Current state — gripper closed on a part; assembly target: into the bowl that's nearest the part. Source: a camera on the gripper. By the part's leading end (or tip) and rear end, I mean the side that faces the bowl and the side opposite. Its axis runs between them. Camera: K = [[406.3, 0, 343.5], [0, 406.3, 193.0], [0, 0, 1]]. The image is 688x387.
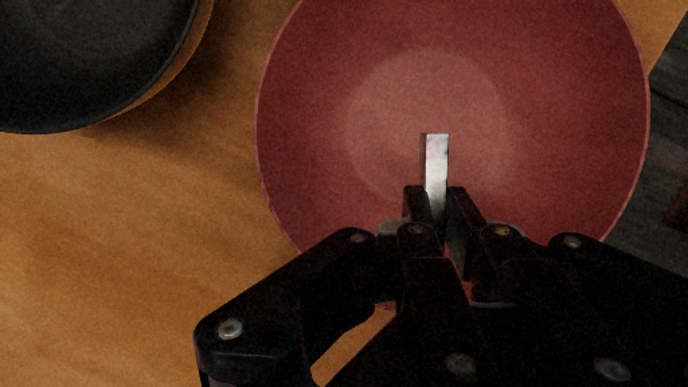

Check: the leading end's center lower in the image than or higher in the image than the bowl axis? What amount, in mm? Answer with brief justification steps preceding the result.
Leading end at (428, 200), bowl at (447, 139)
Gap along the axis ≈ 6.9 mm
Pushed straight in, it lands at (426, 196)
Its miss has a component of 58.0 px down in the image
Scale that way ≈ 2.26 px/mm
Offset = 58.0 / 2.26 = 25.7 mm
Final answer: Lower, 25.7 mm
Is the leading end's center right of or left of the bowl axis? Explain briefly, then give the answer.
Leading end at (428, 200), bowl at (447, 139)
Gap along the axis ≈ 6.9 mm
Pushed straight in, it lands at (426, 196)
Its miss has a component of 18.7 px left
Scale that way ≈ 2.29 px/mm
Offset = 18.7 / 2.29 = 8.2 mm
Final answer: Left
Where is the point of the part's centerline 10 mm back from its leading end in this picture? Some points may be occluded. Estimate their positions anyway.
(433, 204)
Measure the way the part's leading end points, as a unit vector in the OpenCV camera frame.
[0.00, -0.14, 0.99]
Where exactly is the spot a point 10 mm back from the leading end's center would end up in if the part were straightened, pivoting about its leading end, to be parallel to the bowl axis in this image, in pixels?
(432, 205)
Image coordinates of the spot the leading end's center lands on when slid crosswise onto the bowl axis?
(450, 140)
